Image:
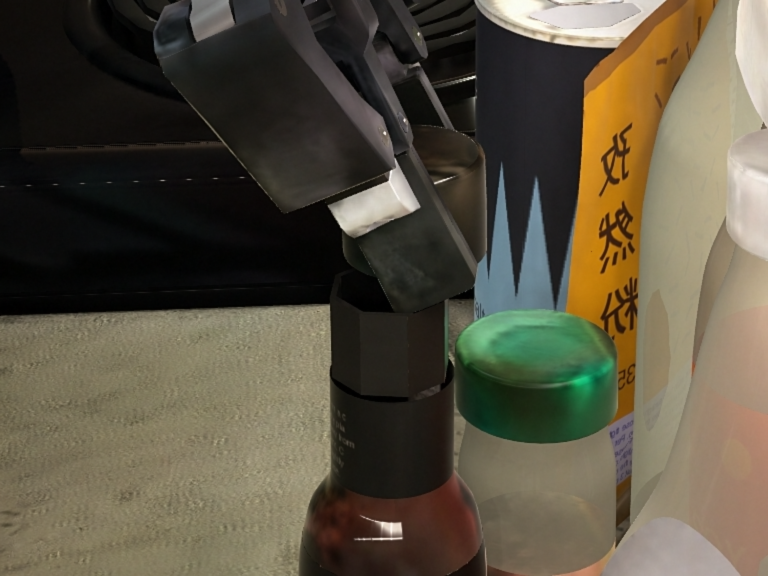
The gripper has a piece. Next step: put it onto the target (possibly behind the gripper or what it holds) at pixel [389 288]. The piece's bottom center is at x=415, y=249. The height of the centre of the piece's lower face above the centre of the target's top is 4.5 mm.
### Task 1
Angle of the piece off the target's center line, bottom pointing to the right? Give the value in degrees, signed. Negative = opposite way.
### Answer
+1
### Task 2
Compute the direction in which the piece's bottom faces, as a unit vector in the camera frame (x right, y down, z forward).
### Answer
[0.03, 0.88, 0.47]
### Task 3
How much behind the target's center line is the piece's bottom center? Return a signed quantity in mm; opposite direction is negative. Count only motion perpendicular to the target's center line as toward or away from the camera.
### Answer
+11
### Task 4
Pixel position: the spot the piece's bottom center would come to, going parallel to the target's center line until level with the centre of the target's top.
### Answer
x=415, y=266
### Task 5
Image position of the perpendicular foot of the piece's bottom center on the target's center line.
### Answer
x=389, y=270
